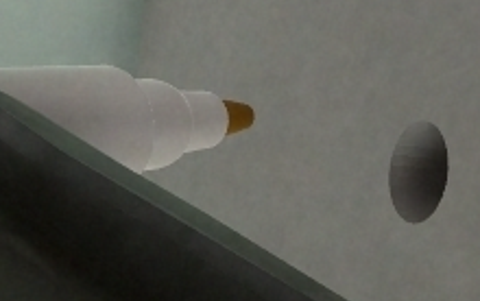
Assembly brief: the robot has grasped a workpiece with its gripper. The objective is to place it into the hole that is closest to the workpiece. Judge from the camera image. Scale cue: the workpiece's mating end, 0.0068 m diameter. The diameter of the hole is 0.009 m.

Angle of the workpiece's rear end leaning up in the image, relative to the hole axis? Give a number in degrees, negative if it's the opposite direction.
-7

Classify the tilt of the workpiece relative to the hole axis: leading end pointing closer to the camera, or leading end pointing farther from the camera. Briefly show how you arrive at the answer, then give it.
If it were straight, the workpiece would be seen about 63° from end-on
It's seen about 35° from end-on
Its rear end leans 63 - 35 = 28° closer to the camera, so its leading end points farther from the camera
Final answer: farther

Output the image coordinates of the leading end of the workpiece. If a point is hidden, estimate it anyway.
[245, 116]

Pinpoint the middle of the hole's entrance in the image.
[417, 172]

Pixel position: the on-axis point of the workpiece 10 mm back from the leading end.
[169, 122]

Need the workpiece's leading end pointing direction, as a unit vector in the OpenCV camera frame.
[0.60, -0.11, 0.79]

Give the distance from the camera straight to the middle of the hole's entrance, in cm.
12.3 cm

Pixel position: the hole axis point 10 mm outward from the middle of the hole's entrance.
[317, 161]

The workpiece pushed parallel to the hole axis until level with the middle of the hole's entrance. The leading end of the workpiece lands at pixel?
[417, 136]

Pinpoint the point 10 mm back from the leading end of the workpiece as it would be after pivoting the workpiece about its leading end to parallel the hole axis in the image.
[132, 103]

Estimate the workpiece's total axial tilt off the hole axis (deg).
29
